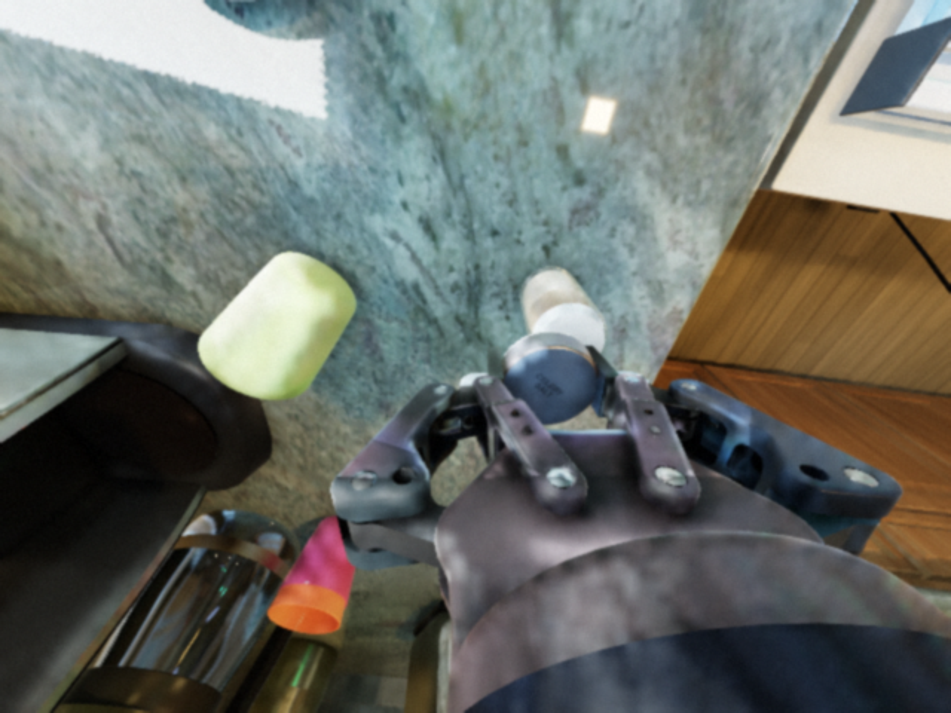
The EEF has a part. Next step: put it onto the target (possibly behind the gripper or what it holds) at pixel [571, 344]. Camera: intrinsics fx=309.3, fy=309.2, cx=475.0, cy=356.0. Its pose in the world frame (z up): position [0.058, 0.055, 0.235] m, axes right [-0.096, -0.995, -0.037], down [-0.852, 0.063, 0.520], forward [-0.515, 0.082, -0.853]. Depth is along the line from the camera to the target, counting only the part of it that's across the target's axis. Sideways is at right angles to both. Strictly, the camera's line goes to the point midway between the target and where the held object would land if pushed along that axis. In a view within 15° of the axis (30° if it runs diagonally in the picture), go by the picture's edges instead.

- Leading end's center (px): [544, 372]
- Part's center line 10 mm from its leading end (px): [547, 383]
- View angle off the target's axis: 32°
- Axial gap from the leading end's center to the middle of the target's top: 0.023 m
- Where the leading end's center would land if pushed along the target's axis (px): [538, 349]
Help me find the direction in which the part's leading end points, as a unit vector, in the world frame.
[-0.04, 0.01, -1.00]
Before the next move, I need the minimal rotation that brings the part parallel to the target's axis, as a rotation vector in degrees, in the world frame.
[-1, -2, 0]
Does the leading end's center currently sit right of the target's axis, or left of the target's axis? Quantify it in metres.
Left, 0.018 m
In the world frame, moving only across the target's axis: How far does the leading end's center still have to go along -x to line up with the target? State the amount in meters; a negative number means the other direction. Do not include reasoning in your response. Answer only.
-0.002
